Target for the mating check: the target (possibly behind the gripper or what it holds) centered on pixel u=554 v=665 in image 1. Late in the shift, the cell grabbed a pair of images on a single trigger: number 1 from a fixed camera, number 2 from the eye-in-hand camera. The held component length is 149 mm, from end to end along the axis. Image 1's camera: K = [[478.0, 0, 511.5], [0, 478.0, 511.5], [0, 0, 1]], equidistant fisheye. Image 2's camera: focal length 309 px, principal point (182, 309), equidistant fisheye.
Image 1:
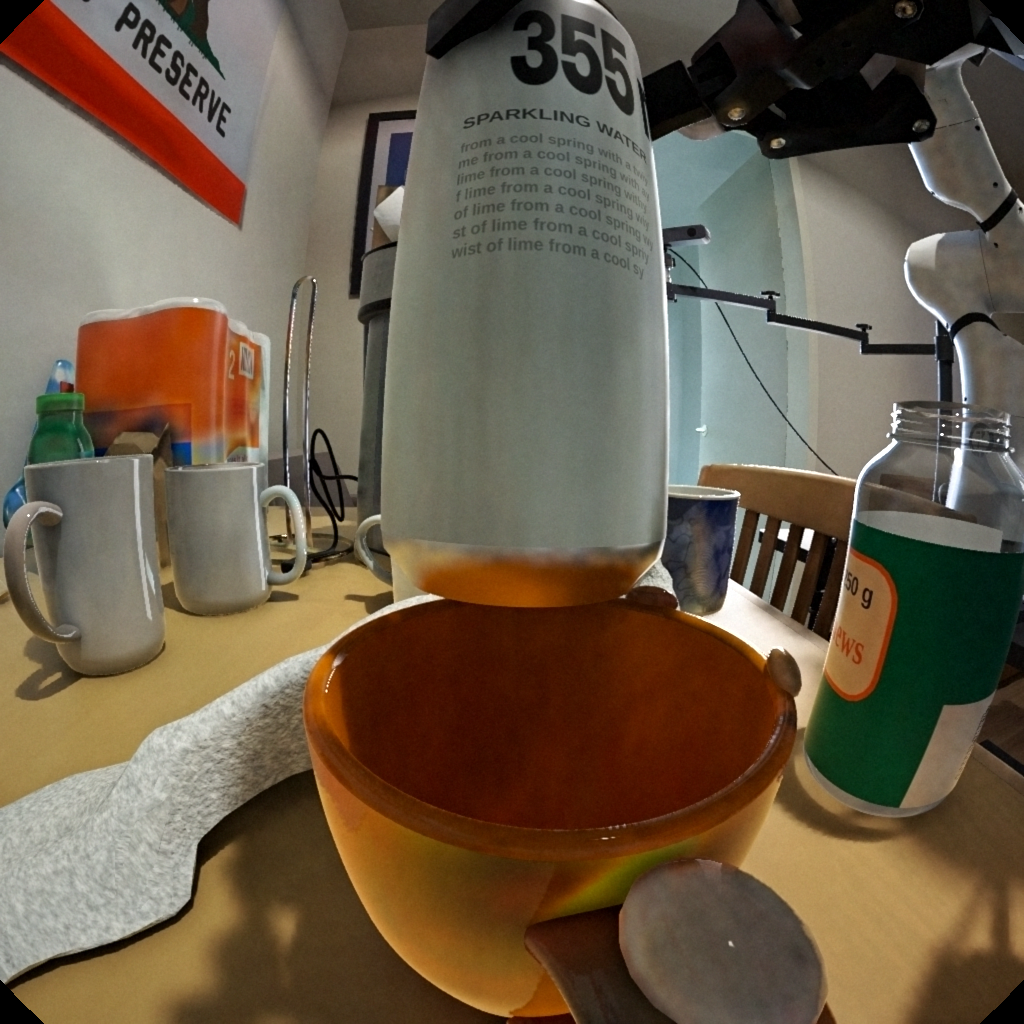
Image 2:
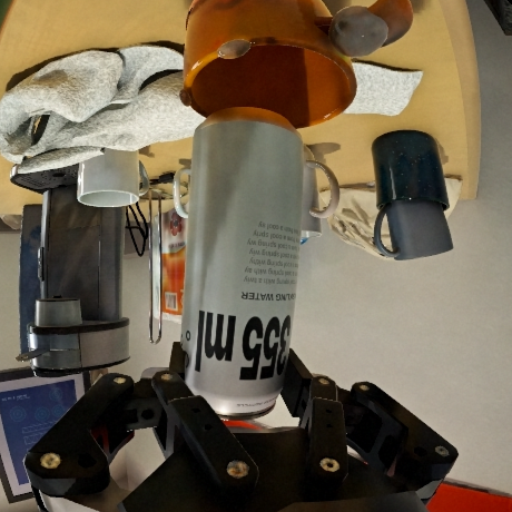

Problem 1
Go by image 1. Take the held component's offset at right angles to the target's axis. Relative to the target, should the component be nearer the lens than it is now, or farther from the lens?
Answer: Nearer

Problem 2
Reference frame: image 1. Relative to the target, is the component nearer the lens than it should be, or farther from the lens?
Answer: Farther

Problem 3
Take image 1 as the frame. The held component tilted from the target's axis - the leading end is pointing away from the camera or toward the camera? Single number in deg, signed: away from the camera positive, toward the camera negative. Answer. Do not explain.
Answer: -6

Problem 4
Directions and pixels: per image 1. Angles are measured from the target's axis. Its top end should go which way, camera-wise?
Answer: Toward the camera.
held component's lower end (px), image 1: (521, 582)
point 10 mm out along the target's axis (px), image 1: (557, 613)
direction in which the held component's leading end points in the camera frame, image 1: [-0.03, 1.00, 0.06]
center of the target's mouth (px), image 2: (271, 95)
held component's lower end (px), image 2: (248, 125)
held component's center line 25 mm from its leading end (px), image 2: (247, 167)
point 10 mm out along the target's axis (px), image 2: (273, 111)
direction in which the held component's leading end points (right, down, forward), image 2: [0.06, -0.98, -0.17]
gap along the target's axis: 9.2 mm
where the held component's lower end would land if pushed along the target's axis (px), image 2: (247, 111)
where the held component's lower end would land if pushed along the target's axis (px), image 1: (520, 623)

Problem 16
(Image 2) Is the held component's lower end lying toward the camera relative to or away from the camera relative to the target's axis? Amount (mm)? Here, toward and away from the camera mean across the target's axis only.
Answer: 15.1 mm away

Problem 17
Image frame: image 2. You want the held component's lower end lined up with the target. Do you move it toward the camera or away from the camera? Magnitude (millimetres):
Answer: 15.1 mm toward

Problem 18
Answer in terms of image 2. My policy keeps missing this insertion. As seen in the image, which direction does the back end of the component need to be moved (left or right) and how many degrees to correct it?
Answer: Right, 5 degrees

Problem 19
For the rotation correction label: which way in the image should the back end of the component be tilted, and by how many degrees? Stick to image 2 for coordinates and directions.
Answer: Right, 5°
